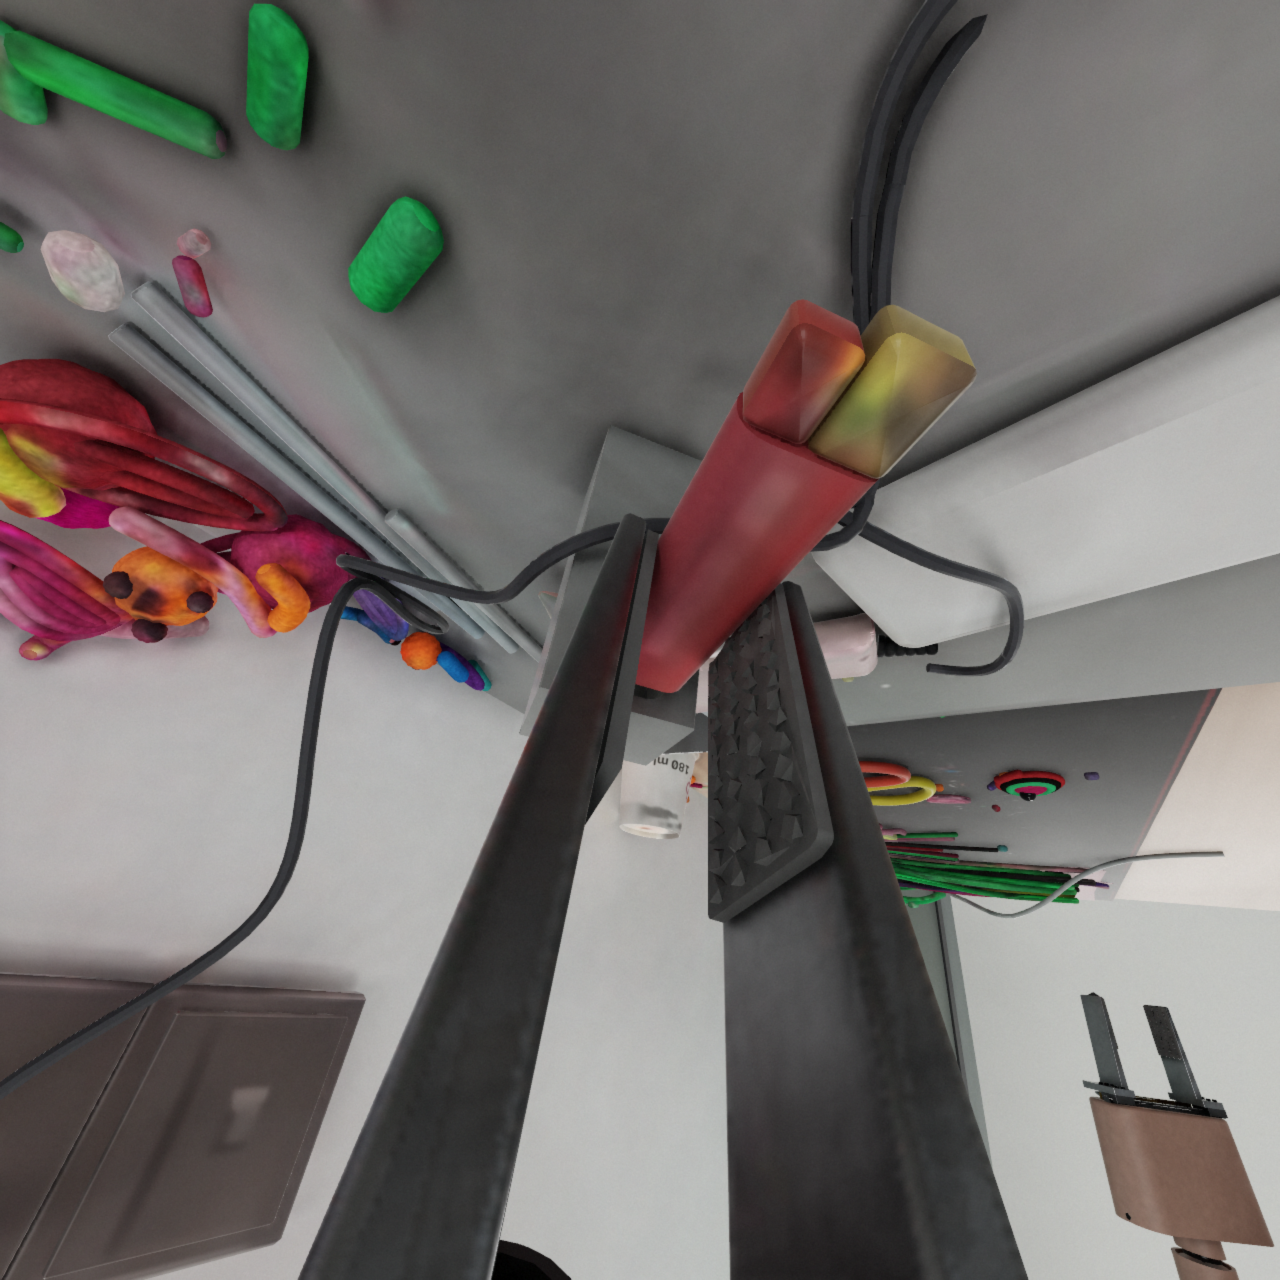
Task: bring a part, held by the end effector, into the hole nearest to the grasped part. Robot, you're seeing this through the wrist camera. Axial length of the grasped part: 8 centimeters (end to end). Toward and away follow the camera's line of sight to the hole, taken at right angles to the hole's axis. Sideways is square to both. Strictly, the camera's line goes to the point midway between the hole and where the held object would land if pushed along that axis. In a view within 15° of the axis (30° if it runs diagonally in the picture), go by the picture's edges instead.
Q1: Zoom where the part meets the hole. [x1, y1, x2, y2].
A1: [510, 420, 860, 770]
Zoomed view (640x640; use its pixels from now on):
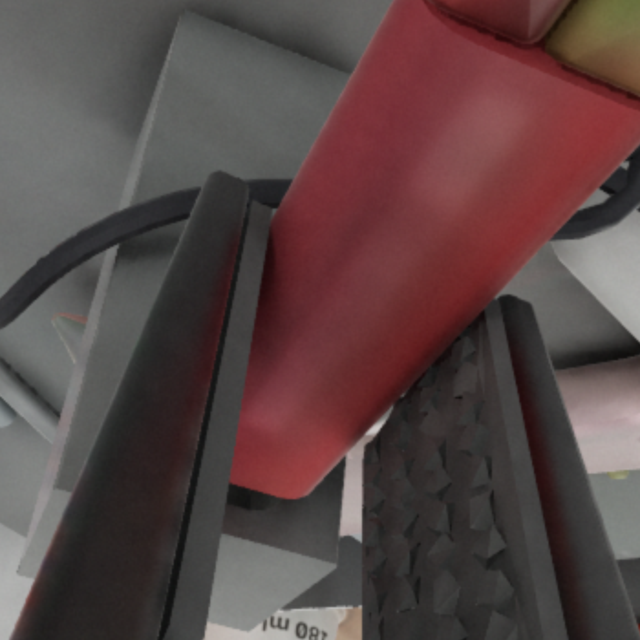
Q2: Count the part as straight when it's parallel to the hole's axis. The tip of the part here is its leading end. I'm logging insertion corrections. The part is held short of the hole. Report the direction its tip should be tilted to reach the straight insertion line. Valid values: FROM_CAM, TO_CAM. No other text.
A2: FROM_CAM
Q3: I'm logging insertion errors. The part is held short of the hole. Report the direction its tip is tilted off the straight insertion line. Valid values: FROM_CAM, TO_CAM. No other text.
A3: TO_CAM
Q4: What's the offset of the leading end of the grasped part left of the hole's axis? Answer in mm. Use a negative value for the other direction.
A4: -3
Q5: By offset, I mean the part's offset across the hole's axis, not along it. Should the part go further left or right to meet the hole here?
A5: left
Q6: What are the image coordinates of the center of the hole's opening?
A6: (206, 449)
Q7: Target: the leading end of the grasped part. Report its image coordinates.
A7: (239, 451)
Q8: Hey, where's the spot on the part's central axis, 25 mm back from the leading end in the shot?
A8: (318, 342)
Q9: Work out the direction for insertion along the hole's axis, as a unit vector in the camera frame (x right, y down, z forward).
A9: [-0.33, 0.45, 0.83]
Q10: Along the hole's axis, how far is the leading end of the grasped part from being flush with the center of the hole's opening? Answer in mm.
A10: 5 mm
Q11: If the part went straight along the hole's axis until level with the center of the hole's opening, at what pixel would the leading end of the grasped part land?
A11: (227, 465)
